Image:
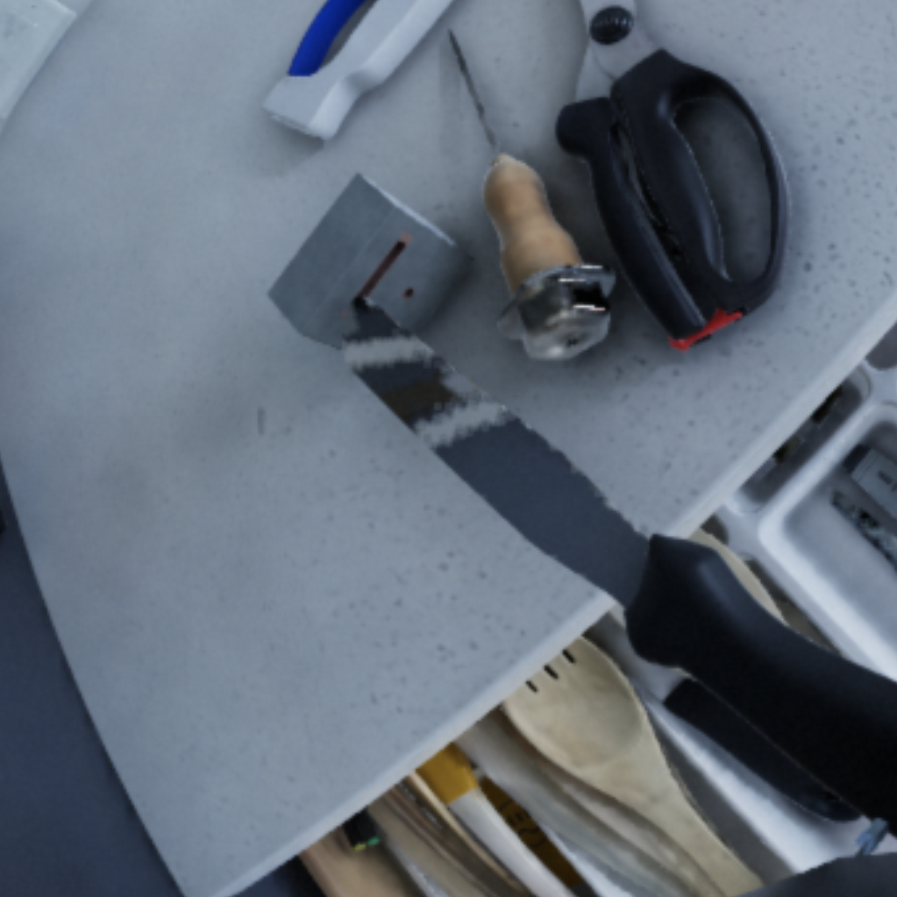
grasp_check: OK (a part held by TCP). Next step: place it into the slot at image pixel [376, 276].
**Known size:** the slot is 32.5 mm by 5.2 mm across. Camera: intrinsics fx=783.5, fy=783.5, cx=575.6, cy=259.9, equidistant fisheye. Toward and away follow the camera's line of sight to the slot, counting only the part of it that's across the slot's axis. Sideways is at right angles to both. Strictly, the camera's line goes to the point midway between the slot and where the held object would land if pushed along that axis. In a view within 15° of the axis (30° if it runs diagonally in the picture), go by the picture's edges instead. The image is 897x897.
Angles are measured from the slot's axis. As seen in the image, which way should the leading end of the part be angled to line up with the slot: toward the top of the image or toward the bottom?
top

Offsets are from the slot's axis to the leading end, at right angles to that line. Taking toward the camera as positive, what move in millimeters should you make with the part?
-3.8 mm

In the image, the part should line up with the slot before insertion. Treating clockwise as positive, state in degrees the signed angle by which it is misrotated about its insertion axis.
-25°

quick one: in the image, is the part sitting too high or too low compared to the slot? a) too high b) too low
b

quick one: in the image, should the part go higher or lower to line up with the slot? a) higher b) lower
a

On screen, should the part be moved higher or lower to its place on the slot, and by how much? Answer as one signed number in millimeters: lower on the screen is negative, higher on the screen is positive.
+19.9 mm

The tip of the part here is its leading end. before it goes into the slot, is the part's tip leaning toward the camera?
no

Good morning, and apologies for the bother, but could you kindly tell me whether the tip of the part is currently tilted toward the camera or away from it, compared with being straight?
Away

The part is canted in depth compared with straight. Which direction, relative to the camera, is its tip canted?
Away from the camera
